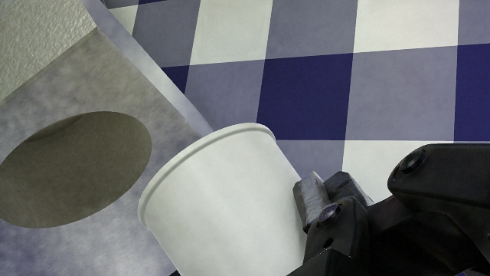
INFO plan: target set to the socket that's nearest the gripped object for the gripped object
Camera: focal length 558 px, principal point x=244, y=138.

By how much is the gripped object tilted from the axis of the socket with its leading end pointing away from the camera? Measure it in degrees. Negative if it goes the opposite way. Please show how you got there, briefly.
If it were straight, the gripped object would be seen about 59° from end-on
It's seen about 64° from end-on
Its back end leans 64 - 59 = 5° further from the camera, so its leading end points nearer to the camera
Answer: -5
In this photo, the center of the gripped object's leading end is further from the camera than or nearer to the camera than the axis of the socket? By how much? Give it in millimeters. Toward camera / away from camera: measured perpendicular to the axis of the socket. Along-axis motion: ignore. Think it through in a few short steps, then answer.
Leading end at x=207, y=177, socket at x=76, y=173
Gap along the axis ≈ 19.7 mm
Pushed straight in, it lands at x=177, y=132
Its miss has a component of 14.0 px further from the camera
Scale that way ≈ 1.99 px/mm
Offset = 14.0 / 1.99 = 7.0 mm
Answer: 7.0 mm further
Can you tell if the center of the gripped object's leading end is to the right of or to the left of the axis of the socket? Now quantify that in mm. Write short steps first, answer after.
Leading end at x=207, y=177, socket at x=76, y=173
Gap along the axis ≈ 19.7 mm
Pushed straight in, it lands at x=177, y=132
Its miss has a component of 108.1 px to the right
Scale that way ≈ 3.37 px/mm
Offset = 108.1 / 3.37 = 32.1 mm
Answer: 32.1 mm right
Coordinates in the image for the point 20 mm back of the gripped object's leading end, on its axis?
x=243, y=230
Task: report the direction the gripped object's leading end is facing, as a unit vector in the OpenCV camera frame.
[-0.53, -0.71, 0.46]
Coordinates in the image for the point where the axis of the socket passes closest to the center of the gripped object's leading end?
x=101, y=224
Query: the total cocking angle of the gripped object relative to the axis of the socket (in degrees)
5
